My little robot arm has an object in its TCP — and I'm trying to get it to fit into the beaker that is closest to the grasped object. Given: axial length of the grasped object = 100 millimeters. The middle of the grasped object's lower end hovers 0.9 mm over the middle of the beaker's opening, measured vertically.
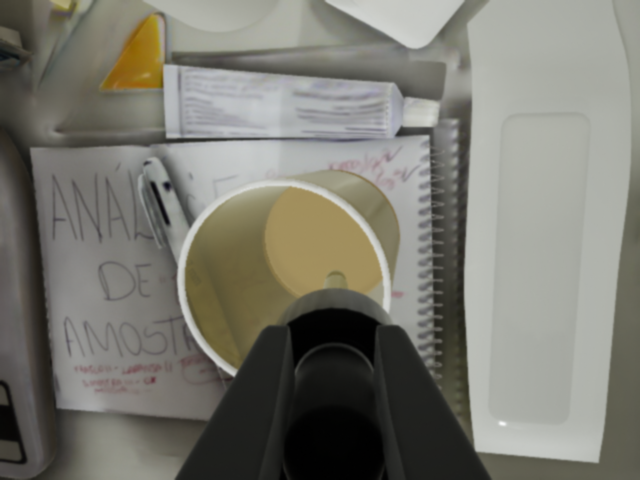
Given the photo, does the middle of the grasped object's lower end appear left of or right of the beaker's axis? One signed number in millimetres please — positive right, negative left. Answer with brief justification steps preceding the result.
Leading end at (335, 278), beaker at (279, 289)
Gap along the axis ≈ 0.9 mm
Pushed straight in, it lands at (336, 277)
Its miss has a component of 57.1 px right
Scale that way ≈ 3.28 px/mm
Offset = 57.1 / 3.28 = 17.4 mm
Answer: 17.4

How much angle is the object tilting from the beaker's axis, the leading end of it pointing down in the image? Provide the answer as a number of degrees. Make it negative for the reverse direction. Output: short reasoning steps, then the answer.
Leading end at (335, 278)
50 mm back along its center line: (335, 331)
If it were straight, that would be at (296, 338)
The difference has a component of 7.9 px up in the image
At about 4.8 px/mm, that's 7.9 / 4.8 = 1.6 mm
Its tail end leans asin(1.6 / 50) = 2° that way, so its leading end points down in the image
Answer: 2

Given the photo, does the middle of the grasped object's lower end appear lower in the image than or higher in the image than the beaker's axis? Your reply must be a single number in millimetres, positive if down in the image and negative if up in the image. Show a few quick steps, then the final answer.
Leading end at (335, 278), beaker at (279, 289)
Gap along the axis ≈ 0.9 mm
Pushed straight in, it lands at (336, 277)
Its miss has a component of 14.7 px up in the image
Scale that way ≈ 3.25 px/mm
Offset = 14.7 / 3.25 = 4.5 mm
Answer: -4.5

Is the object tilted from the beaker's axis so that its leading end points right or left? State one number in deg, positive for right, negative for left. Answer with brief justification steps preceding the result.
Leading end at (335, 278)
50 mm back along its center line: (335, 331)
If it were straight, that would be at (296, 338)
The difference has a component of 38.0 px right
At about 4.94 px/mm, that's 38.0 / 4.94 = 7.7 mm
Its tail end leans asin(7.7 / 50) = 9° that way, so its leading end points left
Answer: -9
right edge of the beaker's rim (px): (384, 294)
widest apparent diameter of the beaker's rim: 207 px
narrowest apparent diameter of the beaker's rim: 194 px
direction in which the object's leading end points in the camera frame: [0.03, -0.14, 0.99]
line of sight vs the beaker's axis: 21°
